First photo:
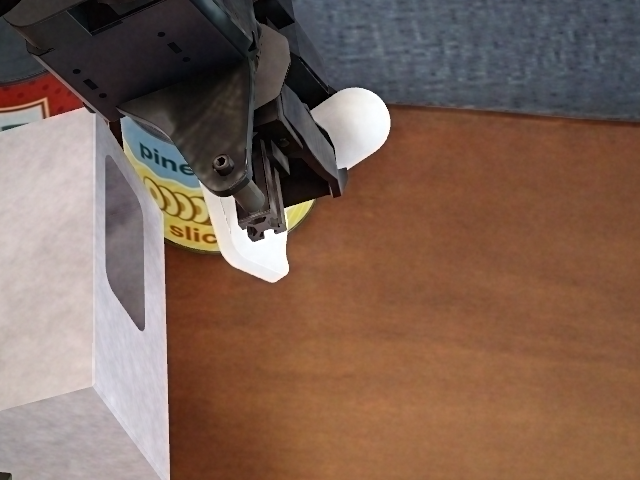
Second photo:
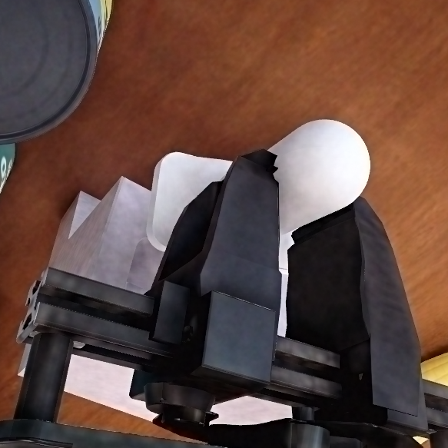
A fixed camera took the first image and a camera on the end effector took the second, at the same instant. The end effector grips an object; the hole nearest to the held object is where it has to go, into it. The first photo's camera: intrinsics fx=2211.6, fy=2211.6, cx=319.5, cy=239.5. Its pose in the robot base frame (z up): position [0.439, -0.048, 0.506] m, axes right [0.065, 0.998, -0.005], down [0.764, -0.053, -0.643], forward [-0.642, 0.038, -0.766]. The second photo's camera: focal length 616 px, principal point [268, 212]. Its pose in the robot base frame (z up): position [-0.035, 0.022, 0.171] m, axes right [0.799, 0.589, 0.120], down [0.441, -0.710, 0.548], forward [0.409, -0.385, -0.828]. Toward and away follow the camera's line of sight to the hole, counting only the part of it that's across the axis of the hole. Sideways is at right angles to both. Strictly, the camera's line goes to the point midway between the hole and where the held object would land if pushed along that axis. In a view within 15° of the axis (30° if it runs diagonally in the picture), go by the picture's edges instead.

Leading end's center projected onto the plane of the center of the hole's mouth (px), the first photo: [136, 233]
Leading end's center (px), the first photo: [230, 207]
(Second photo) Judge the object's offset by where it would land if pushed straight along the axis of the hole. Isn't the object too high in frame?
Yes
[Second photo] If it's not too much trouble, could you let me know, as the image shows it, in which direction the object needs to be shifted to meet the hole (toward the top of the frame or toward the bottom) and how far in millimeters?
Toward the bottom of the frame, 13.2 mm
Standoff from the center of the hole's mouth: 0.0288 m
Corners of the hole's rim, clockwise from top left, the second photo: [140, 230], [272, 294], [265, 371], [118, 310]
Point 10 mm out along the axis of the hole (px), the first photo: [158, 232]
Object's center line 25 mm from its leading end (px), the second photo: [276, 195]
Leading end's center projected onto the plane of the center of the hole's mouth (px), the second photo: [179, 264]
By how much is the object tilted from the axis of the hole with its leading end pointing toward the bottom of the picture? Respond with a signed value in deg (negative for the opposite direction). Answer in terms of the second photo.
-7
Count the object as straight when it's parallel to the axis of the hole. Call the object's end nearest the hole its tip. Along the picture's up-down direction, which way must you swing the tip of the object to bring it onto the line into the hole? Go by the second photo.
Downward
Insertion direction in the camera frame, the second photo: [-0.60, 0.50, 0.63]
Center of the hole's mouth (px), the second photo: [203, 301]
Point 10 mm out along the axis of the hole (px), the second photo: [221, 287]
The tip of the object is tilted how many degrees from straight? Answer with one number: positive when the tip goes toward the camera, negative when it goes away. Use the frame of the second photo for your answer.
-20°
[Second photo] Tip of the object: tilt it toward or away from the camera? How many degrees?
Toward, 20°
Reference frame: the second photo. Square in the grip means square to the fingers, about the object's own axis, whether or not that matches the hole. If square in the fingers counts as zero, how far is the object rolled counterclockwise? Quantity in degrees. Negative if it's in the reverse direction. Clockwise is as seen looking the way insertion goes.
+8
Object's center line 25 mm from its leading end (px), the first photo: [296, 161]
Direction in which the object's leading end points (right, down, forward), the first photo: [-0.76, 0.51, 0.41]
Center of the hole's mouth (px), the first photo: [125, 242]
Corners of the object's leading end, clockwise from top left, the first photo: [181, 126], [237, 154], [279, 288], [222, 263]
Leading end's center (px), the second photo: [232, 218]
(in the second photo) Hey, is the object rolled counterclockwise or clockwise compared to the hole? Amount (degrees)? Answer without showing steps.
13° counterclockwise
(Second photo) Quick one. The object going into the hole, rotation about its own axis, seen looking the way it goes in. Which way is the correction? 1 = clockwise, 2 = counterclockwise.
1
